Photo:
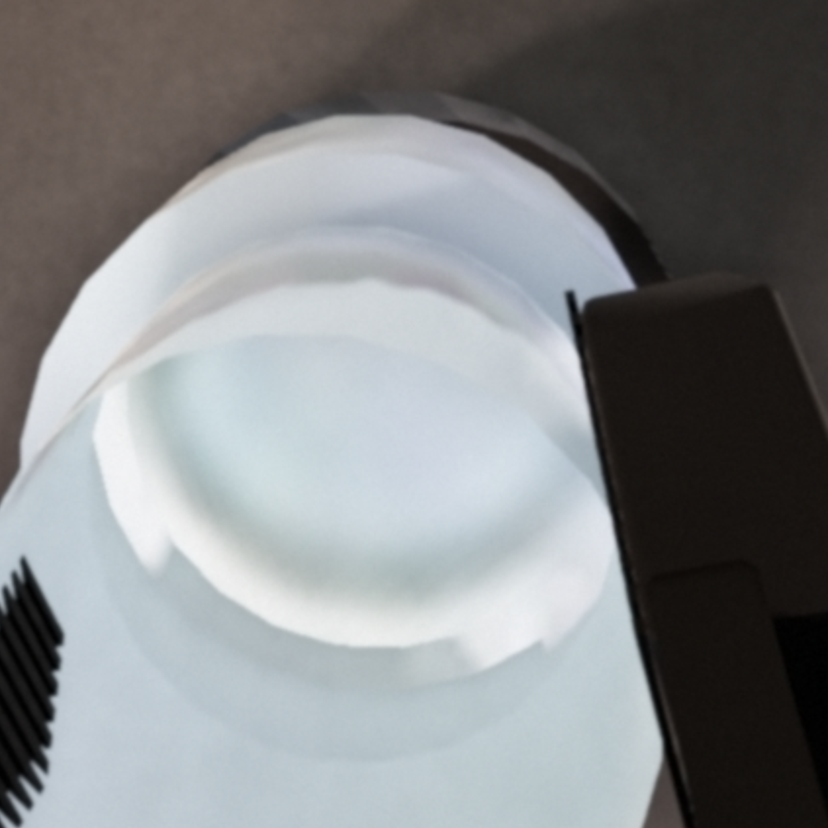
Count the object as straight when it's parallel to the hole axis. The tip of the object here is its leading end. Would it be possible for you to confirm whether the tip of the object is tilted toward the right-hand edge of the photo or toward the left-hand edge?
It is tilted toward the left-hand edge.

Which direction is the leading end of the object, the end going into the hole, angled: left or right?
left

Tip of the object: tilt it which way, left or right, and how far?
6° to the right

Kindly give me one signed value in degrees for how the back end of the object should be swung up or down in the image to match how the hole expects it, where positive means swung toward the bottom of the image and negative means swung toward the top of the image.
-16°
